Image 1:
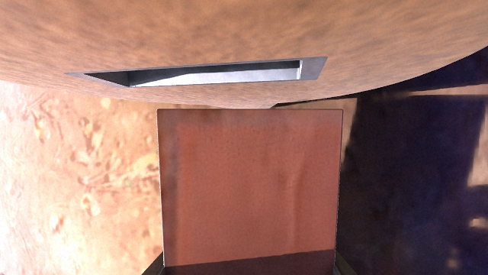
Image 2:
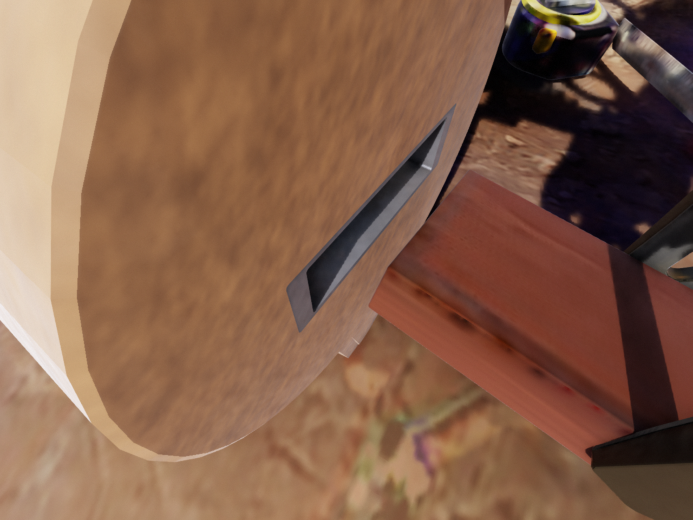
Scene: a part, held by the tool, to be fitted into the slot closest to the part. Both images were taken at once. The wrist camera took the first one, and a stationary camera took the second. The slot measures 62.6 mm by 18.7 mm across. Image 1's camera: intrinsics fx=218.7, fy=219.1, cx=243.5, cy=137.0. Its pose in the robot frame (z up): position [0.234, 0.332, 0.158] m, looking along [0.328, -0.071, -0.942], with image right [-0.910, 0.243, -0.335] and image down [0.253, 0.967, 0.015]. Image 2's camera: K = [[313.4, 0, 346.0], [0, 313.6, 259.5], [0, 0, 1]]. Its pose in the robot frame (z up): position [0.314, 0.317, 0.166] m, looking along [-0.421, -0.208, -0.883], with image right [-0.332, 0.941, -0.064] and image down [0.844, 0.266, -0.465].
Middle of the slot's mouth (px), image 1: [195, 76]
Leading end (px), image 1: [249, 108]
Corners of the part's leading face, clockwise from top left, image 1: [155, 108], [344, 108], [324, 108], [173, 108]
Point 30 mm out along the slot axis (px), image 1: [195, 174]
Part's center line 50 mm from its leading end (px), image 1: [248, 235]
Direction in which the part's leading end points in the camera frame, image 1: [0.00, -0.99, -0.13]
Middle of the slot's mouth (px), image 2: [386, 206]
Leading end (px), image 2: [424, 228]
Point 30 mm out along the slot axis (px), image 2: [499, 262]
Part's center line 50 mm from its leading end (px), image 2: [579, 323]
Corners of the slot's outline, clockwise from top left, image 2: [447, 116], [431, 169], [313, 313], [306, 271]
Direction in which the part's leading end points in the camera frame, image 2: [-0.80, -0.55, 0.23]
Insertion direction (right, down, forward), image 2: [-0.82, -0.48, 0.31]
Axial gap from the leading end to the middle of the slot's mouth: 8 mm
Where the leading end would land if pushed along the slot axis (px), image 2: [401, 217]
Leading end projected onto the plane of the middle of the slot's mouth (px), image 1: [249, 86]
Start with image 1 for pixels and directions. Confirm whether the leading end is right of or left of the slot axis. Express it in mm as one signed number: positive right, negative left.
18
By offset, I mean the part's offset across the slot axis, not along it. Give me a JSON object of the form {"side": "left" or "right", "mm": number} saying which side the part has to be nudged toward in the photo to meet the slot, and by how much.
{"side": "left", "mm": 18}
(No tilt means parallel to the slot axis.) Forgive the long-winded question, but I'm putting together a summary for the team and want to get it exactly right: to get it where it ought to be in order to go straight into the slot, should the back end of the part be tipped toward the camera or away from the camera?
Toward
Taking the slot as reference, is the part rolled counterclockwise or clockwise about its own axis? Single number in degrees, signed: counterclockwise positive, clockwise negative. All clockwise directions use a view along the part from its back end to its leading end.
-11.5
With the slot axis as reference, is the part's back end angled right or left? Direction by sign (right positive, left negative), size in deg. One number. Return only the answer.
0.9
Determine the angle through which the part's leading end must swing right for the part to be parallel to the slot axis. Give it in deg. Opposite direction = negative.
0.9
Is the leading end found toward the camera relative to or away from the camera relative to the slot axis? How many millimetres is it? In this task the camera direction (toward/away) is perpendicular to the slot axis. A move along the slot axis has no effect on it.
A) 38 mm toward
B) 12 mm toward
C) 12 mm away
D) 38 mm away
C
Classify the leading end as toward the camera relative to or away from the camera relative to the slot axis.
Away
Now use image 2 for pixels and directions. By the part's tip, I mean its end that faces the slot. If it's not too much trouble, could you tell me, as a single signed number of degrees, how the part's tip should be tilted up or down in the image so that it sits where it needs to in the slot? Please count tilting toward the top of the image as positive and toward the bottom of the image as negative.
-4.9°
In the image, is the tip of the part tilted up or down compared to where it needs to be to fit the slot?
up
